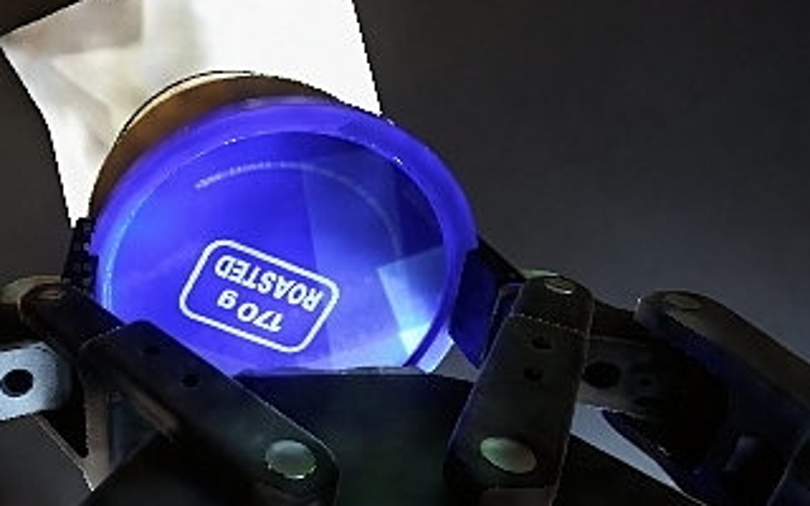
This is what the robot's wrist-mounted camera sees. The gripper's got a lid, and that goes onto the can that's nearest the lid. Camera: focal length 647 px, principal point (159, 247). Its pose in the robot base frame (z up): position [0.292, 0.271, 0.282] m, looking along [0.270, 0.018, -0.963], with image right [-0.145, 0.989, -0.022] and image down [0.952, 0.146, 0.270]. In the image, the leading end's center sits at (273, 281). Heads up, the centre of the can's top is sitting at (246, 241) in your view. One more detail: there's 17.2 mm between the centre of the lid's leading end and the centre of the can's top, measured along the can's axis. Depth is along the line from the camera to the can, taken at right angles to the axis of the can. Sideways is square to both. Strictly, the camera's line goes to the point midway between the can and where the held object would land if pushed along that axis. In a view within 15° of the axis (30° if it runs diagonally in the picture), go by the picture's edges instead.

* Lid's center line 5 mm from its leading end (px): (277, 293)
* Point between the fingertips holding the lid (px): (255, 232)
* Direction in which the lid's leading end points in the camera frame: [-0.02, -0.45, 0.89]
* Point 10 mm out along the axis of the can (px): (250, 252)
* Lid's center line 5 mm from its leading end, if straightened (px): (277, 289)
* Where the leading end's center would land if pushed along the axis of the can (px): (263, 260)
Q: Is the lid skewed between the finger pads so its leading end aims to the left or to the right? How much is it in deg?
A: 0 deg
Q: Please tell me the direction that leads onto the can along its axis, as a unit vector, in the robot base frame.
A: [0.00, 0.00, -1.00]
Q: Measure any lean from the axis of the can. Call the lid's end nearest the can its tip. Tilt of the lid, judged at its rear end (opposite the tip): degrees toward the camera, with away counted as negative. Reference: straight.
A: -11°
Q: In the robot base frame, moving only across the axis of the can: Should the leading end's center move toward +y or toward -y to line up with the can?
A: -y
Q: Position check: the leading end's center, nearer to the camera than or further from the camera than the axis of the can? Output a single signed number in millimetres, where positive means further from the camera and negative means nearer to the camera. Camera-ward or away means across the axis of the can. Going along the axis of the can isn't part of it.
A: +7
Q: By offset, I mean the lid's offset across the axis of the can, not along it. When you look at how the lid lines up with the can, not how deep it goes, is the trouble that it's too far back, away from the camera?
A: Yes
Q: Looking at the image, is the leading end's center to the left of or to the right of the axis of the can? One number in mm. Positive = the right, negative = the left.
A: +2
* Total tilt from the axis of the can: 12 deg
